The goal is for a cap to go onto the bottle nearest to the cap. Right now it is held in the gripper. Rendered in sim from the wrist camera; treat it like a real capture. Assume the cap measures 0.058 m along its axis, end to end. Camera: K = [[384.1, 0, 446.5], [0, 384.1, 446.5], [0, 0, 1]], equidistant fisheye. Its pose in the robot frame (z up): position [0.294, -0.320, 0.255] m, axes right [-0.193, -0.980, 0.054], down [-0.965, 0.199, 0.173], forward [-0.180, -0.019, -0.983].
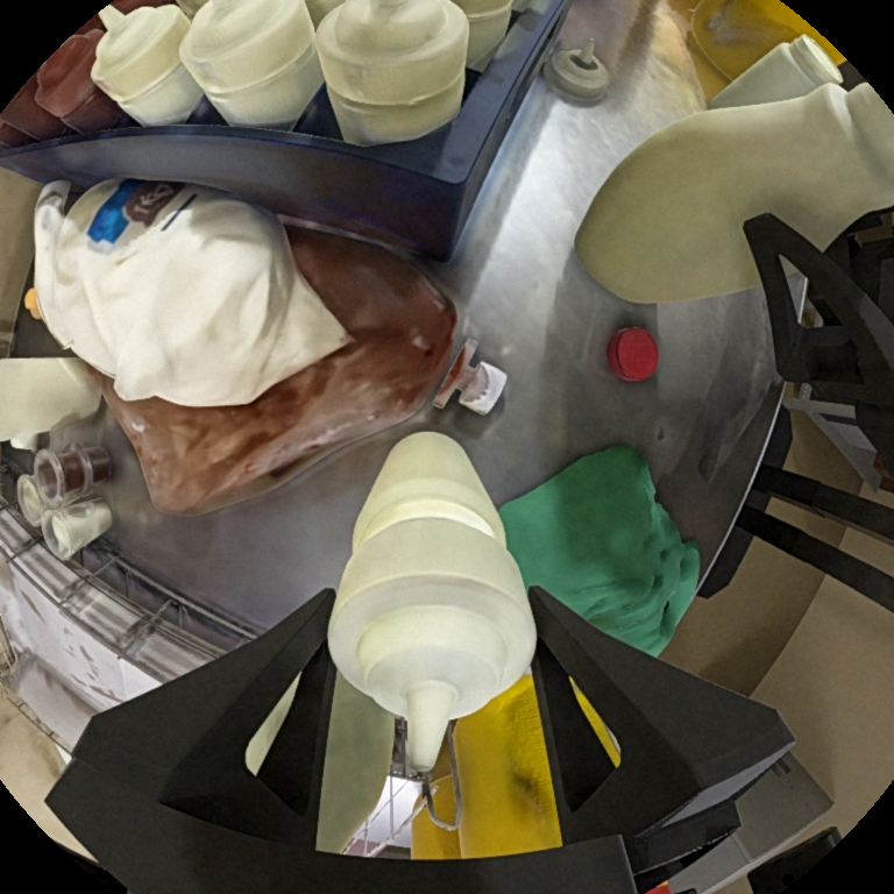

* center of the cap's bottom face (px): (432, 597)
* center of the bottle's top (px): (430, 590)
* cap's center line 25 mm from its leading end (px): (432, 660)
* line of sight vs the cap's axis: 40 degrees
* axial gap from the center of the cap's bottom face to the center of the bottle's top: 4 mm
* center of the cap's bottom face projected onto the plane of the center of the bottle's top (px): (431, 590)
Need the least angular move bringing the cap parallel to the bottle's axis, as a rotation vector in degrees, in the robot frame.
[3, 7, 0]
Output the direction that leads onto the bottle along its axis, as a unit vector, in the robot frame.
[0.00, 0.00, -1.00]
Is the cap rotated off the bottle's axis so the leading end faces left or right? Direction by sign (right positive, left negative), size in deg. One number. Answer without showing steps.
2
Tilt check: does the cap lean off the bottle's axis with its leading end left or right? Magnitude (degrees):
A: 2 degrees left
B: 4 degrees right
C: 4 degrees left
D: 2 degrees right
D
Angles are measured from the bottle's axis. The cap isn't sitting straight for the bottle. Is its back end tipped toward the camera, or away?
Away
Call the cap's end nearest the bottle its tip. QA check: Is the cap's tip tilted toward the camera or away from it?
The tip is tilted 7° toward the camera.
